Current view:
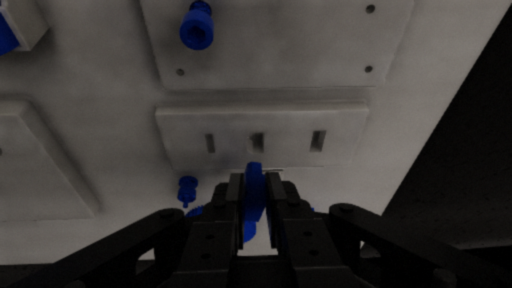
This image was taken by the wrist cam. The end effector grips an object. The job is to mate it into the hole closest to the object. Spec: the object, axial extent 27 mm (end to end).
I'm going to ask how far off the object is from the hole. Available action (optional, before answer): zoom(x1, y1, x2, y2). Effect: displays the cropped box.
zoom(190, 130, 310, 250)
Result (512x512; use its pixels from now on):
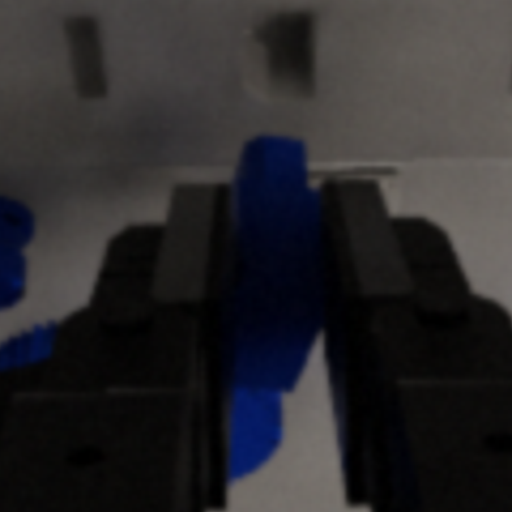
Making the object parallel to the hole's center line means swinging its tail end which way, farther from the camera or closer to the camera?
farther
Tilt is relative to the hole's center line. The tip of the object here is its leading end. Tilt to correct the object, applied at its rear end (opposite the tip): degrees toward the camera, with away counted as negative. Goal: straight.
-5°
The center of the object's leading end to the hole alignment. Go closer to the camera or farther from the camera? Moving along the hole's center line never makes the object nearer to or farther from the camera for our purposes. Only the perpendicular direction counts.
closer
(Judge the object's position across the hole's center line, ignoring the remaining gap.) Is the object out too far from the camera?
Yes
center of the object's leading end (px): [262, 177]
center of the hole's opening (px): [280, 59]
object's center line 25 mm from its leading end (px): [267, 328]
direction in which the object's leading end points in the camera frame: [-0.04, -0.68, 0.74]
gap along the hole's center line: 1.5 cm
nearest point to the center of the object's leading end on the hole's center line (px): [284, 142]
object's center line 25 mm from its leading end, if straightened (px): [268, 338]
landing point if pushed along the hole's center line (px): [259, 95]
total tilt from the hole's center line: 5°
